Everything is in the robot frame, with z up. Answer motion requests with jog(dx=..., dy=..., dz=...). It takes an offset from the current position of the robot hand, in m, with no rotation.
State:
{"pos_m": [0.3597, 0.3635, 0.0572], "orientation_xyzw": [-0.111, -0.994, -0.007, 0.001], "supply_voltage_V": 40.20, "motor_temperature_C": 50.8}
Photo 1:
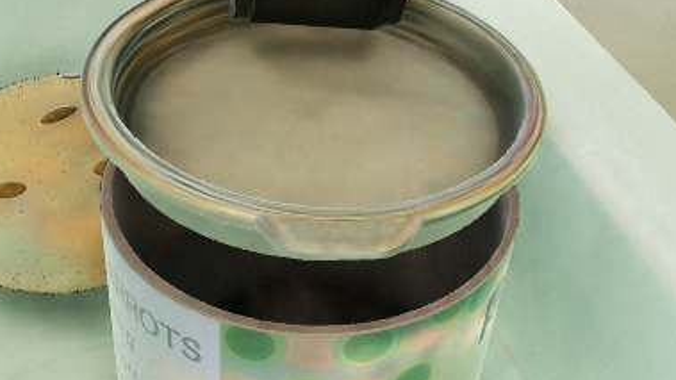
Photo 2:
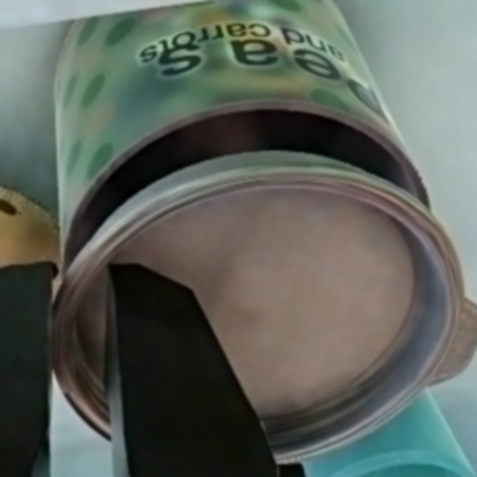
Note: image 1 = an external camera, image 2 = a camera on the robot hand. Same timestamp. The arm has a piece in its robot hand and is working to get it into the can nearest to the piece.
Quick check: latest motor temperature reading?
50.8 C

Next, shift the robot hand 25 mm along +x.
jog(dx=0.0250, dy=0.0000, dz=0.0000)
